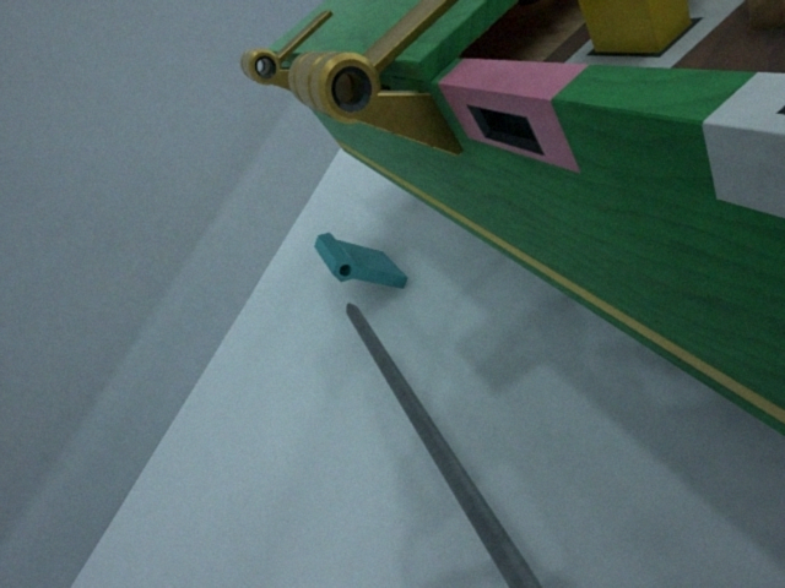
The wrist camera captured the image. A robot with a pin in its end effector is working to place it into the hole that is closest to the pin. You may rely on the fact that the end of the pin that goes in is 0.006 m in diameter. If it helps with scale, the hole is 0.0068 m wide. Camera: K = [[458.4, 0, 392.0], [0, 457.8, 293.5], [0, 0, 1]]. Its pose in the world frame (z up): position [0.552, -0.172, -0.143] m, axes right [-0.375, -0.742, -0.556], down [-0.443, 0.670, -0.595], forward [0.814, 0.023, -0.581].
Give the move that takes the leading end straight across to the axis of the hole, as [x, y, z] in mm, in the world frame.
[0.0, -7.7, -4.4]
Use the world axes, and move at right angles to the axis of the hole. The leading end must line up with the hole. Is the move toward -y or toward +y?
-y
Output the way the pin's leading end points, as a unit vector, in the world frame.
[1.00, 0.01, -0.07]
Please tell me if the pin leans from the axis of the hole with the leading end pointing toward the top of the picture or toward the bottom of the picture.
down
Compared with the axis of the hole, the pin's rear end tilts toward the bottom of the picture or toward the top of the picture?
up
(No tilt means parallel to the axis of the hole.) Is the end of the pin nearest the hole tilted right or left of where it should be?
right
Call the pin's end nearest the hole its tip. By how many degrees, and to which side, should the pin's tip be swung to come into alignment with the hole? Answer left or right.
2 degrees, left
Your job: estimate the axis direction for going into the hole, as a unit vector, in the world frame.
[1.00, 0.00, 0.00]
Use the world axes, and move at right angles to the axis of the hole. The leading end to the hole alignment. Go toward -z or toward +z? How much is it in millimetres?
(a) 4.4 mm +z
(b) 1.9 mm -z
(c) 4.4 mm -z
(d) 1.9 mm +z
c
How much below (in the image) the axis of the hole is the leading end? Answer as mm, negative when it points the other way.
1.1
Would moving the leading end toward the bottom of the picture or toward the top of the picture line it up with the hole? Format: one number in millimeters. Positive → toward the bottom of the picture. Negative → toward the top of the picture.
-1.1
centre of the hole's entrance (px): (345, 270)
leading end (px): (348, 305)
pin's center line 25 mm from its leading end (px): (364, 330)
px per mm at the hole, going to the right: 1.9
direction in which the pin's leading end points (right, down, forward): [-0.34, -0.39, 0.85]
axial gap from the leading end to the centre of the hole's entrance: 33.9 mm
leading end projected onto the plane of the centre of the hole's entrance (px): (329, 275)
